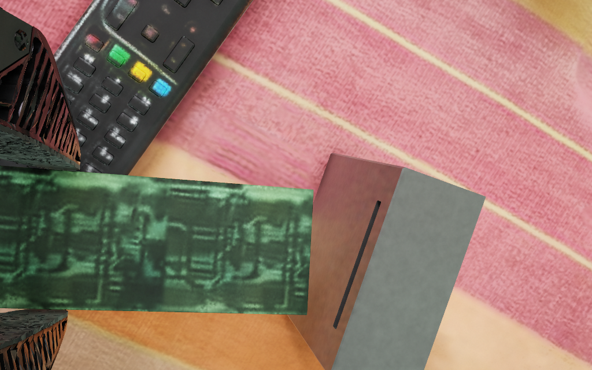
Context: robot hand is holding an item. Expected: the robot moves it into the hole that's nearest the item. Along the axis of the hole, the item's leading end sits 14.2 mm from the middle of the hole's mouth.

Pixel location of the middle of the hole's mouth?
(356, 264)
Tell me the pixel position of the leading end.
(310, 251)
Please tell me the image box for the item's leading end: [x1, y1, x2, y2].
[306, 189, 313, 315]
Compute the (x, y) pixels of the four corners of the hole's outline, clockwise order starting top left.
(377, 200), (381, 201), (336, 329), (332, 326)
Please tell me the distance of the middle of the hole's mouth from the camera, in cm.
21.4 cm
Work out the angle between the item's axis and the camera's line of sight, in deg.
73
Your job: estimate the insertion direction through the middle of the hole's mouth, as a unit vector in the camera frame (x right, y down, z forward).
[0.92, 0.32, 0.23]
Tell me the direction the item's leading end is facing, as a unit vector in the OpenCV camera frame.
[0.96, 0.07, 0.27]
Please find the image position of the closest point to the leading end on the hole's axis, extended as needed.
(316, 251)
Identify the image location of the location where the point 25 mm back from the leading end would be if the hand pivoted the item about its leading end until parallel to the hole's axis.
(237, 228)
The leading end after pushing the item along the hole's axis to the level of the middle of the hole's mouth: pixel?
(349, 264)
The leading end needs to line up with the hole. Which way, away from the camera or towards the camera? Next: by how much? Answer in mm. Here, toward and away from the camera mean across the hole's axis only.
6.4 mm towards
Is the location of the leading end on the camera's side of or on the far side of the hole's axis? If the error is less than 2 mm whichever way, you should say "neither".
far side
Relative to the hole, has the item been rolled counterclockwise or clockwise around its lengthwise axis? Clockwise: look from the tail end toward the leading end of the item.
counterclockwise
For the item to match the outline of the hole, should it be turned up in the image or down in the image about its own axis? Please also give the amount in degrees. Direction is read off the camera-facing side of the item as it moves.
10° down
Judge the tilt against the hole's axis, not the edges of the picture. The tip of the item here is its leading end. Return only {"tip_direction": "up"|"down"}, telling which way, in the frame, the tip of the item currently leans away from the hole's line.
{"tip_direction": "up"}
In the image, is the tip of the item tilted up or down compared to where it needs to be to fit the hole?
up
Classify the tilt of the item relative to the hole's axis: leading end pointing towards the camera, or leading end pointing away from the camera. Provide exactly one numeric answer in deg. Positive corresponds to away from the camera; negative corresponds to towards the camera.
2
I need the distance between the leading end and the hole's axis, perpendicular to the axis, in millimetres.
6.4
